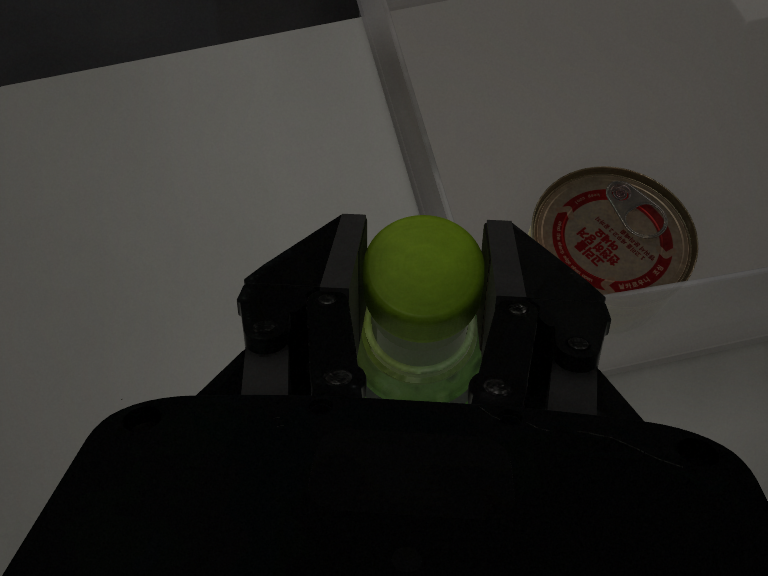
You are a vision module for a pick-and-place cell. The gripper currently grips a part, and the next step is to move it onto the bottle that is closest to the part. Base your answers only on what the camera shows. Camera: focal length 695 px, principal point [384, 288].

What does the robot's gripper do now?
Move the part 4 mm towards the camera. Then push it straight on.

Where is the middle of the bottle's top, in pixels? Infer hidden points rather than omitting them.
[421, 304]

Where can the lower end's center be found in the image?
[422, 287]

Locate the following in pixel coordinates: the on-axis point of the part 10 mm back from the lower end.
[423, 269]

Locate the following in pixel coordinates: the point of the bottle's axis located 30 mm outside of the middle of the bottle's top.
[425, 244]

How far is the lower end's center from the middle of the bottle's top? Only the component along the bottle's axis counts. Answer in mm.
2 mm

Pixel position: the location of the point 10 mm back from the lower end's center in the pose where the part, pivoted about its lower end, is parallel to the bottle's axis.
[424, 268]

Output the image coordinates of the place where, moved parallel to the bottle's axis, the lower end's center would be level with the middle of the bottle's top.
[422, 291]
